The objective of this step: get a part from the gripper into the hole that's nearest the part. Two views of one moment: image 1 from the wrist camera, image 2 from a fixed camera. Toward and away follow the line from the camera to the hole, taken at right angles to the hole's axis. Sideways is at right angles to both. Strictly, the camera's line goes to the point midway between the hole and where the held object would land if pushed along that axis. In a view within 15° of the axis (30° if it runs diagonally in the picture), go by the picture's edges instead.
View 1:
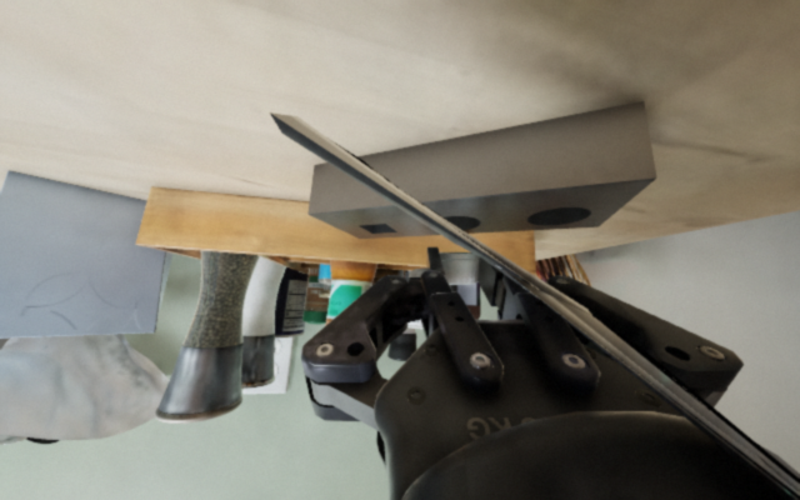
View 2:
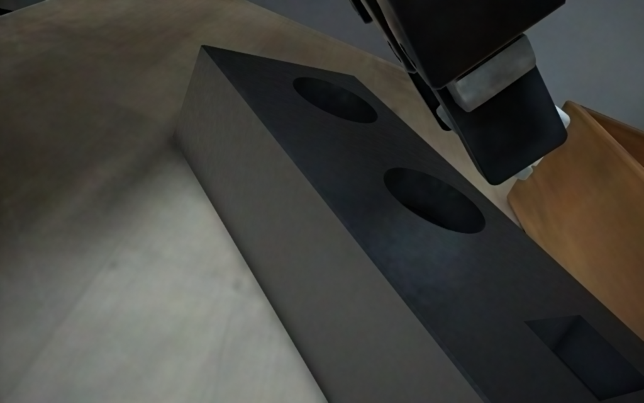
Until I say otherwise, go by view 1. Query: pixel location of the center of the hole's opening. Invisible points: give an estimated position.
(456, 224)

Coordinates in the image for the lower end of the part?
(456, 252)

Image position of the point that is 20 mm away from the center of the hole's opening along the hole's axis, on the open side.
(456, 253)

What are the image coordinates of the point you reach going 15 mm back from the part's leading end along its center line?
(456, 275)

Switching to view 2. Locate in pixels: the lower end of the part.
(480, 144)

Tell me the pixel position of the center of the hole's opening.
(434, 198)

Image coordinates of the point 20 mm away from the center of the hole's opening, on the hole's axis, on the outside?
(469, 137)

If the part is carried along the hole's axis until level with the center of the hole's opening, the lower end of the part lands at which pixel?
(447, 200)

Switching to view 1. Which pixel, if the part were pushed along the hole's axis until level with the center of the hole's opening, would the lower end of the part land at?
(456, 226)

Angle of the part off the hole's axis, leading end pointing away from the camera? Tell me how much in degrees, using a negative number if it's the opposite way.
-13

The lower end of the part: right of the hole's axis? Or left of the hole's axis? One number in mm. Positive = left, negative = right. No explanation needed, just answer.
-0.2

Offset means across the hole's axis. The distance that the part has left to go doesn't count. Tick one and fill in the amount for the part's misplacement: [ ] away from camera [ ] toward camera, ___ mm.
Away from camera, 5.0 mm

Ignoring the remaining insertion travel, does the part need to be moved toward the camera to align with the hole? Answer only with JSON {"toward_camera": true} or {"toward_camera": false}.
{"toward_camera": true}

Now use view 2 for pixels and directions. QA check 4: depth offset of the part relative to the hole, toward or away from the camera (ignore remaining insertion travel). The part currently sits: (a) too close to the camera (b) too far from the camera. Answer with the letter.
b

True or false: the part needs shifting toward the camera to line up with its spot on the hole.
True
